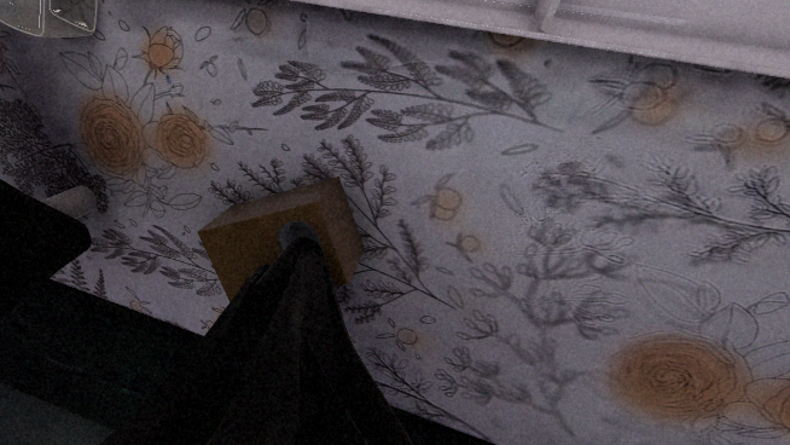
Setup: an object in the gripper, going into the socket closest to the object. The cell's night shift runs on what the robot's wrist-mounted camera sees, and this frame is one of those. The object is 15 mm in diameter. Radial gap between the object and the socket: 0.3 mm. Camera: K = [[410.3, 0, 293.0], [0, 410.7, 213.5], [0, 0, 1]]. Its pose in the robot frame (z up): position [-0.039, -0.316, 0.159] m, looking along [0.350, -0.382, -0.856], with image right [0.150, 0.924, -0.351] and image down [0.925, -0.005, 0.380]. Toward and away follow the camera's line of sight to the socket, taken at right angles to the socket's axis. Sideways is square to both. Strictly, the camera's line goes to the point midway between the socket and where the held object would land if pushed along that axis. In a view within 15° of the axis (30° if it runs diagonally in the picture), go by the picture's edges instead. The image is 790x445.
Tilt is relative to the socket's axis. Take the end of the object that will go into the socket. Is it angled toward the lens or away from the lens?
Away from the lens

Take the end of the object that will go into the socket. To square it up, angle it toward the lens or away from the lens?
Toward the lens

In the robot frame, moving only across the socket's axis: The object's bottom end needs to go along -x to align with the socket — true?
yes

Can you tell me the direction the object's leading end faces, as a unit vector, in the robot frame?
[0.07, -0.07, -0.99]

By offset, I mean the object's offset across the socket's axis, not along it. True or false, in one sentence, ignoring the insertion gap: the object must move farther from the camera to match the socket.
False, it must not move farther from the camera.

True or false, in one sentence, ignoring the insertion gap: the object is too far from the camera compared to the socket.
True, it is too far from the camera.

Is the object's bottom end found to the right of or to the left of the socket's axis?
right

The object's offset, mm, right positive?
4.9 mm

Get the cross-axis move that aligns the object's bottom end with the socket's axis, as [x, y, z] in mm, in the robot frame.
[-5.4, -1.8, 0.0]

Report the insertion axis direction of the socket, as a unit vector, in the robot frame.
[0.00, 0.00, -1.00]
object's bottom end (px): (304, 255)
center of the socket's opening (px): (299, 241)
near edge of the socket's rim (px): (309, 227)
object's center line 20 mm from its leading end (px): (288, 279)
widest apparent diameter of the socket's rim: 42 px
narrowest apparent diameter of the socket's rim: 34 px
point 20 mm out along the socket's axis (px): (278, 267)
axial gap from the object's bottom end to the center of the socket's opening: 0.9 mm
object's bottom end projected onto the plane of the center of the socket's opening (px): (305, 254)
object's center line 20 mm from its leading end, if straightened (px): (285, 283)
